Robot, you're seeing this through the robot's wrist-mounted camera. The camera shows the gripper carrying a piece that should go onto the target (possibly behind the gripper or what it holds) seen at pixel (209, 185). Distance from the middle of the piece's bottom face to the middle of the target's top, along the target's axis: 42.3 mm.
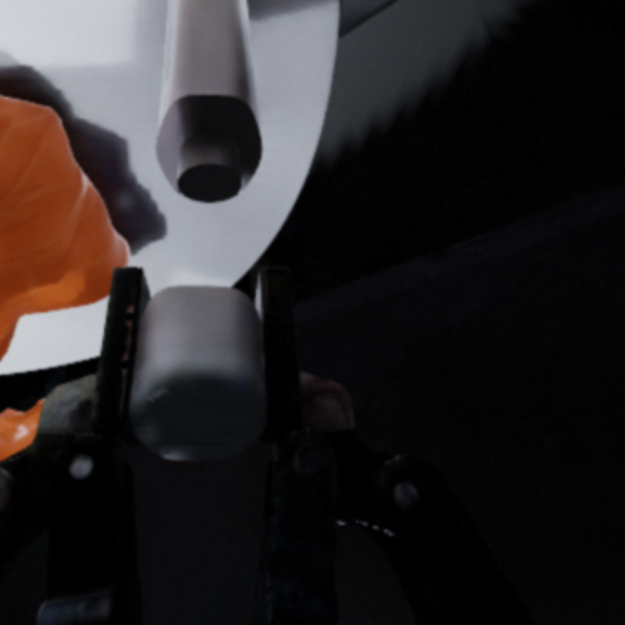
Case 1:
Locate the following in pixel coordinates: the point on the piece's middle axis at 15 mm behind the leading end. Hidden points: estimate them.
x=199, y=398

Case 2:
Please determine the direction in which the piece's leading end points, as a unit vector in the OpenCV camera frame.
[-0.02, -0.71, 0.70]

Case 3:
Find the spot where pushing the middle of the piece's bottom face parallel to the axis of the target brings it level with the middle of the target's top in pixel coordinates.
x=202, y=203

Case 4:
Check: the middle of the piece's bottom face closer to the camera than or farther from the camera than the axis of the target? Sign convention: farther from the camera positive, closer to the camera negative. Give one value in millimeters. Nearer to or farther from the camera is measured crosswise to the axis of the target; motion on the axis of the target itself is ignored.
9

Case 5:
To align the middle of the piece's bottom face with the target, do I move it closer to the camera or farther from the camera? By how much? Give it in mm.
9 mm closer

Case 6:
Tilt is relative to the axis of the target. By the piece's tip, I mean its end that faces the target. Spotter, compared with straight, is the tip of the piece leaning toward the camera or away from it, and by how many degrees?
Away from the camera, 10°

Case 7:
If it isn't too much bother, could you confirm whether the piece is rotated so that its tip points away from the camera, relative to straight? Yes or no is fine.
Yes
